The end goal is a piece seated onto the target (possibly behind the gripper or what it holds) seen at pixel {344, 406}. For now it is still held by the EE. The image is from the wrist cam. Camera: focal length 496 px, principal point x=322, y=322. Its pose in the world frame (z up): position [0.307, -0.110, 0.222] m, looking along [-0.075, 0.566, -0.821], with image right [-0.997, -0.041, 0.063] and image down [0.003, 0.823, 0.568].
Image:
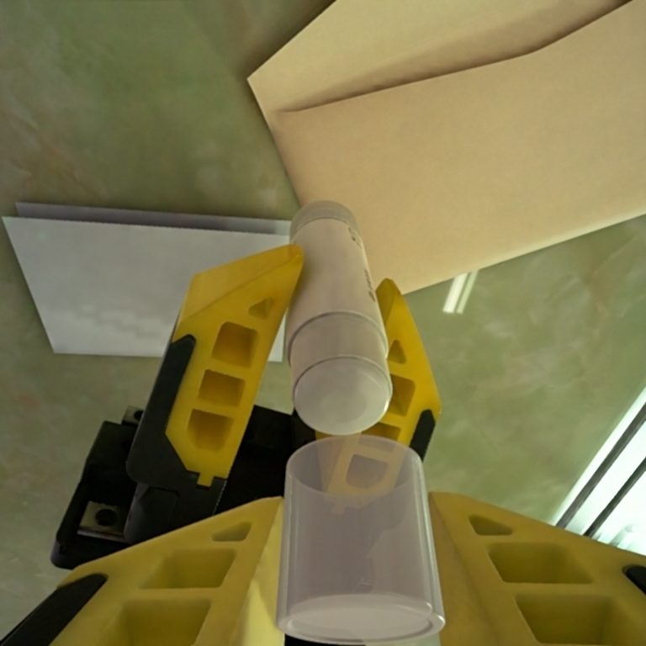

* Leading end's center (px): x=354, y=468
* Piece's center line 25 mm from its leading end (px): x=359, y=619
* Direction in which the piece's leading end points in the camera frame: [0.01, -0.73, 0.68]
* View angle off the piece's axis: 63°
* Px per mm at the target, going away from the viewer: 3.4
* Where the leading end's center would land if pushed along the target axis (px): x=345, y=407
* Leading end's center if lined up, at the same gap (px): x=352, y=466
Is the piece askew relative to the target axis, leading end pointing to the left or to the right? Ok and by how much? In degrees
Right, 6°
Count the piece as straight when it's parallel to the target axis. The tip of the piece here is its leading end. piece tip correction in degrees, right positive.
-6
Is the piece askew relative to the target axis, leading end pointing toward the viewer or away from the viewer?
Toward
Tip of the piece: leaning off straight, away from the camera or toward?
Toward
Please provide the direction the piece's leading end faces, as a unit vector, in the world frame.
[-0.06, -0.22, -0.97]
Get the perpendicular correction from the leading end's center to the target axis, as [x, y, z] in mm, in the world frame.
[0.3, -0.4, 0.0]
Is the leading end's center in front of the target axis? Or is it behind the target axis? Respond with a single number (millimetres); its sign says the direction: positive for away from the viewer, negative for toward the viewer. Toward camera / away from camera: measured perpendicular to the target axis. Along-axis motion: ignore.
0.4
